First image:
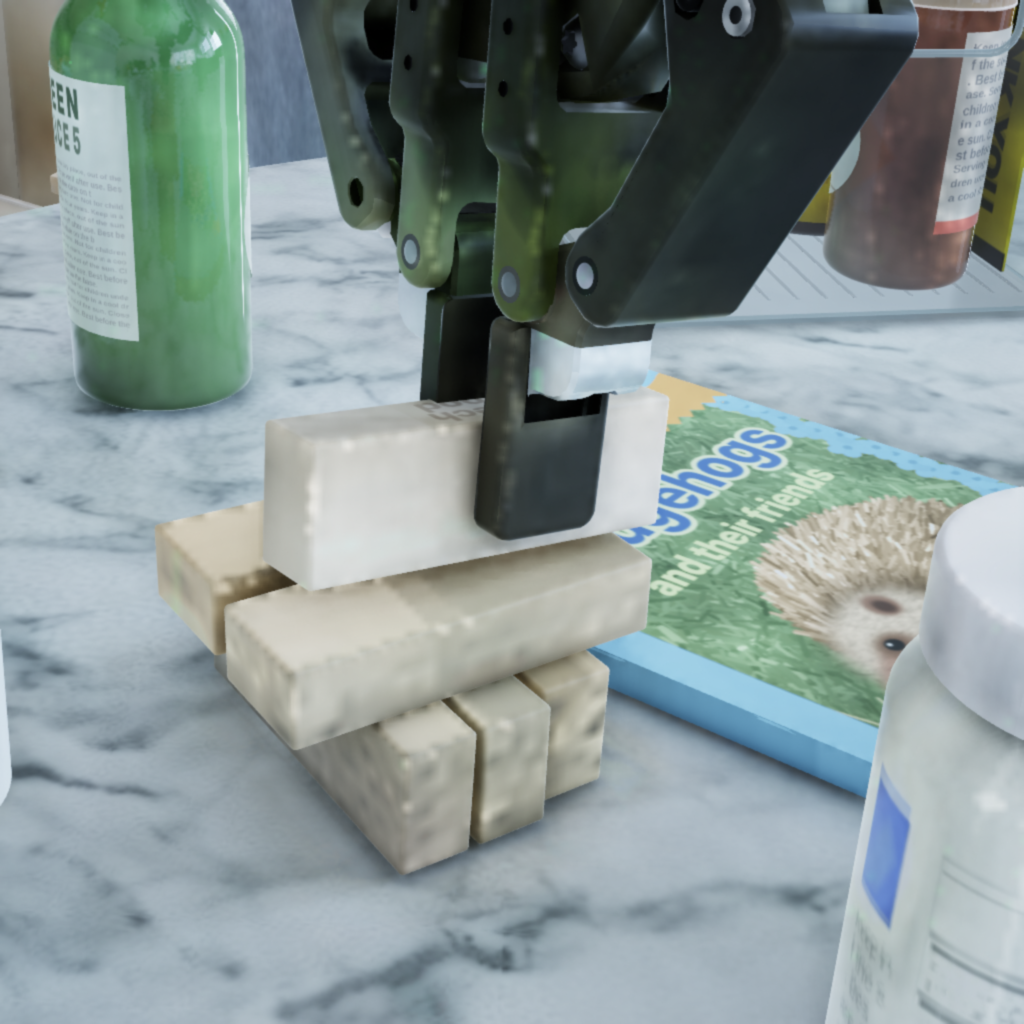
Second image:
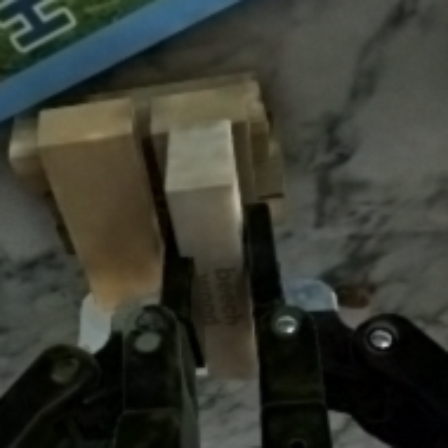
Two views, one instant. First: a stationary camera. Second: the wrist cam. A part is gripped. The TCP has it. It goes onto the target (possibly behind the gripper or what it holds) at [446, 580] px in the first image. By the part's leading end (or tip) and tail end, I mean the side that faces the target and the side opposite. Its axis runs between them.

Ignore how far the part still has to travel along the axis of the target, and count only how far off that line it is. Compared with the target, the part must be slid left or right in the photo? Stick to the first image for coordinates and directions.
Left

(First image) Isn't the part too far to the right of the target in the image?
Yes

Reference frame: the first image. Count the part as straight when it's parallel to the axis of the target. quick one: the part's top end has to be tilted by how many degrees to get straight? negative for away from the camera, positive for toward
+7.7°

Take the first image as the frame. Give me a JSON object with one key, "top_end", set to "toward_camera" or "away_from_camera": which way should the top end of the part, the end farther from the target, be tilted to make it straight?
{"top_end": "toward_camera"}

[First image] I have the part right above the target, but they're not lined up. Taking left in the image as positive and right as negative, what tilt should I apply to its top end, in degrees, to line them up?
1.8°

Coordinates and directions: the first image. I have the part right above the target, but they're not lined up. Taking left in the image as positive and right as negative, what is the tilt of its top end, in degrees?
-1.8°

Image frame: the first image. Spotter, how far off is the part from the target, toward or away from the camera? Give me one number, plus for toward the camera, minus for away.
-2 mm

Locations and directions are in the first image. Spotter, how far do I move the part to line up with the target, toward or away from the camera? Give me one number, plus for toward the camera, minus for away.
+2 mm

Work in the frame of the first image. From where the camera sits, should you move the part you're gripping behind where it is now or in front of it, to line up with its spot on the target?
In front
